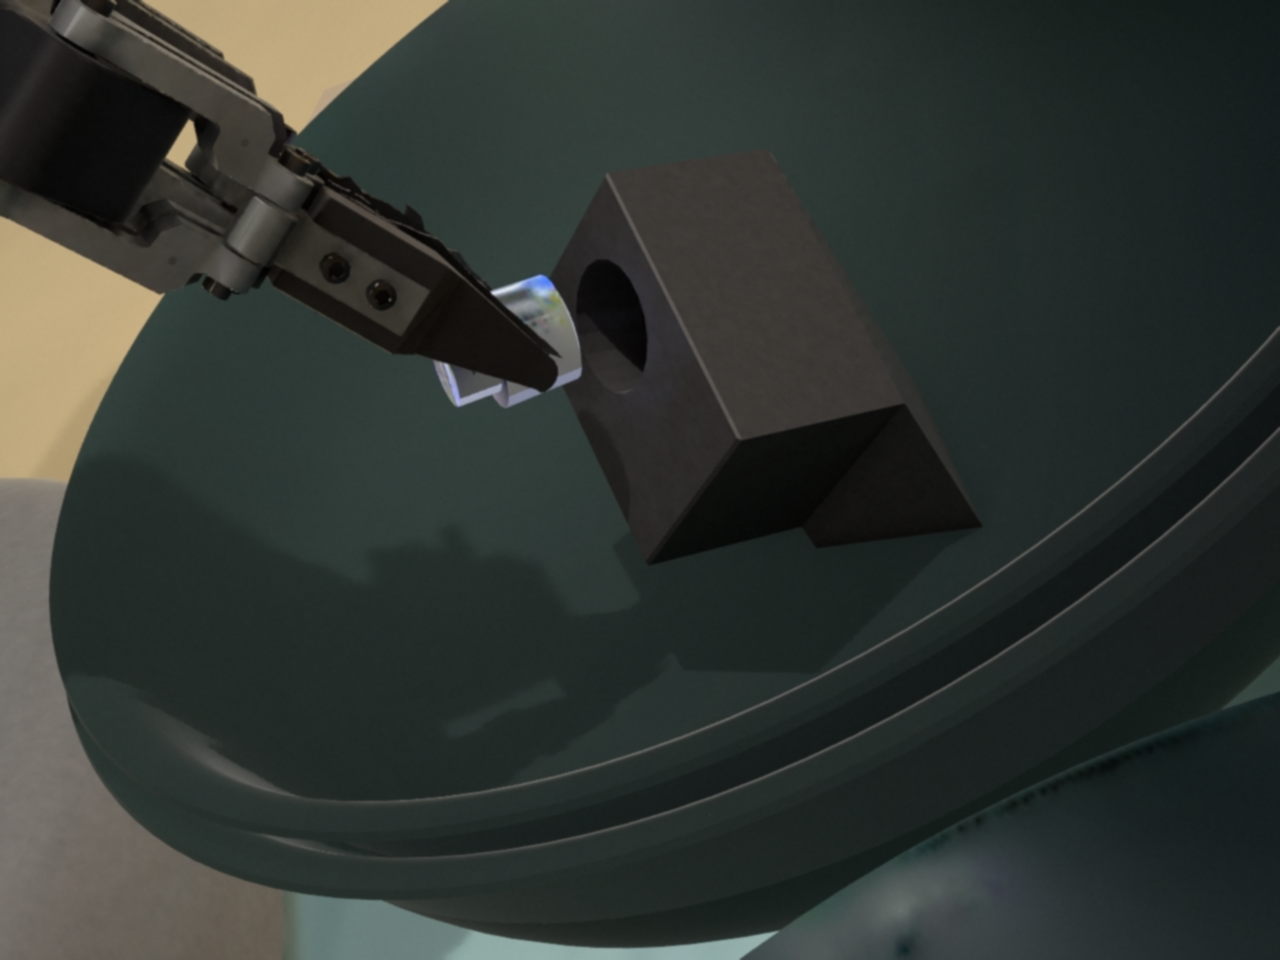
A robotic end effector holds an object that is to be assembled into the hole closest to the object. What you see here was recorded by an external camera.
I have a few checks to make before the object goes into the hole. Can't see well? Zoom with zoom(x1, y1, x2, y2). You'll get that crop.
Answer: zoom(370, 100, 710, 440)
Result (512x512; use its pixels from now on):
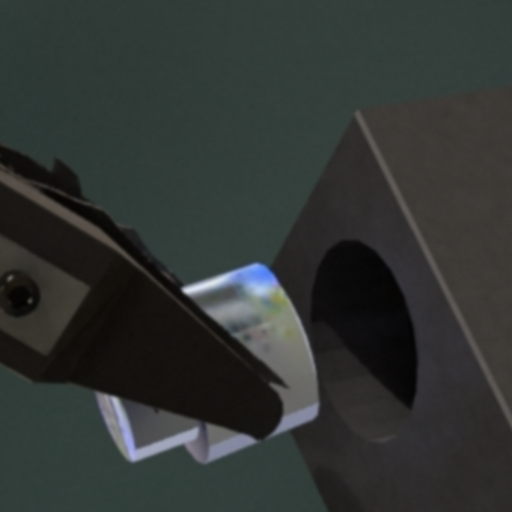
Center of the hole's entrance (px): (362, 341)
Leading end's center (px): (291, 339)
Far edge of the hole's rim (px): (313, 350)
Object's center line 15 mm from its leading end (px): (188, 377)
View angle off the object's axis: 76°
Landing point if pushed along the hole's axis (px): (362, 325)
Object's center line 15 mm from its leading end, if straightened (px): (192, 357)
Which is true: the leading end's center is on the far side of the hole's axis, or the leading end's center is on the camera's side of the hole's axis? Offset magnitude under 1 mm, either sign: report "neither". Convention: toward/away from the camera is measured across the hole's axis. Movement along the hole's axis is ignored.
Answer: neither
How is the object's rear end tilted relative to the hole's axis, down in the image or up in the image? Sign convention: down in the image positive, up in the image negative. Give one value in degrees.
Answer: 9
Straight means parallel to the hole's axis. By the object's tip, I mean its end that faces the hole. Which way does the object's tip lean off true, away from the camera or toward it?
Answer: Toward
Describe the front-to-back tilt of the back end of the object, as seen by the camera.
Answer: Leaning away from the camera
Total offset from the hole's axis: 2.1 mm
